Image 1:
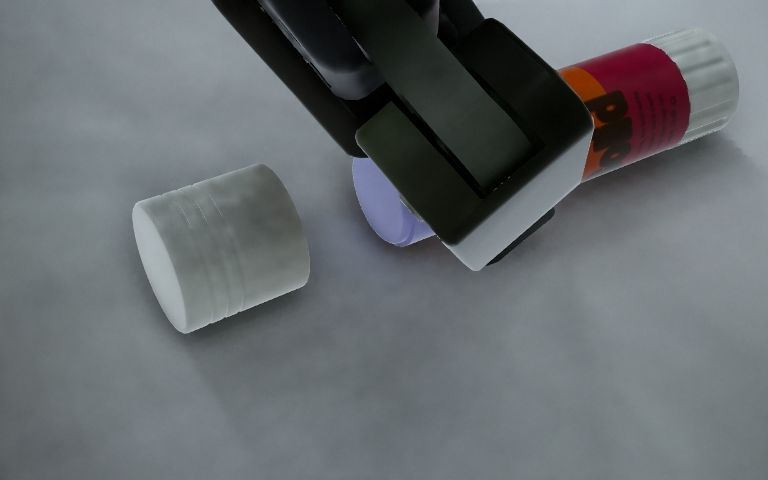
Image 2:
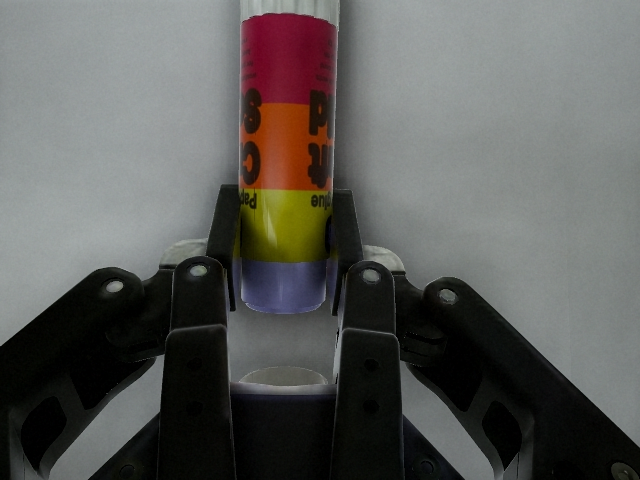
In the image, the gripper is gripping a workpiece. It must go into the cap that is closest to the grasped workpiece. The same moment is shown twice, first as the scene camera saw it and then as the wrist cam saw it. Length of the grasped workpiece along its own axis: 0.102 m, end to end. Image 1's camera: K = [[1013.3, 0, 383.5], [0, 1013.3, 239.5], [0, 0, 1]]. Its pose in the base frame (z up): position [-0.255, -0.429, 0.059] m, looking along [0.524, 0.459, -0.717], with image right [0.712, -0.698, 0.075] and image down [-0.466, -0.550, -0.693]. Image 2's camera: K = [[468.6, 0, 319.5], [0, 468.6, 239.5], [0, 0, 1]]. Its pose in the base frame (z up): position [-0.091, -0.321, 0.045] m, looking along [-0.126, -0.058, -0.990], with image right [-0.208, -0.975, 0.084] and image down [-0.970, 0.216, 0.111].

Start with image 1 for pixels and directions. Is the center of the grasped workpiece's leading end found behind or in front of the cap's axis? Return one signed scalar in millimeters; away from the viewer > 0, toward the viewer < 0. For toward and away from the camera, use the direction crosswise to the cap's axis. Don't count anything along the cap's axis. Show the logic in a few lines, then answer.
Image 1: leading end at (376, 195), cap at (278, 225)
Image 2: leading end at (283, 304), cap at (283, 382)
Let g be the gap along the axis, d the offset away from image 1's camera, and s the offset downward in image 1
s ≈ 1.2 mm
In image 1 it looks 23.7 mm out along the axis: 0.95 g - 0.32 d = 23.7
In image 2 it looks -0.1 mm across the axis (right is positive): -0.66 d + 0.75 s = -0.1
Solving: g = 25.5 mm, d = 1.5 mm
Final answer: 1.5
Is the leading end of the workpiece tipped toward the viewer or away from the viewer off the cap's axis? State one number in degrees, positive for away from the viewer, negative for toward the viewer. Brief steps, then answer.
Leading end at (376, 195)
50 mm back along its center line: (547, 134)
If it were straight, that would be at (545, 133)
The difference has a component of 1.7 px toward the viewer
At about 2.29 px/mm, that's 1.7 / 2.29 = 0.7 mm
Its tail end leans asin(0.7 / 50) = 1° that way, so its leading end points away from the viewer
Final answer: 1
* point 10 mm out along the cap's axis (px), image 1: (318, 211)
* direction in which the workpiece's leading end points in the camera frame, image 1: [-0.86, 0.33, -0.40]
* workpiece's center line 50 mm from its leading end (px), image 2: (286, 146)
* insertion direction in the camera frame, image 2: [-0.02, 0.99, 0.11]
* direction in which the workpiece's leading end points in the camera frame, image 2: [-0.03, 0.99, 0.12]
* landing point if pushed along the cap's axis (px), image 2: (282, 380)
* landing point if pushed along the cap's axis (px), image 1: (278, 231)
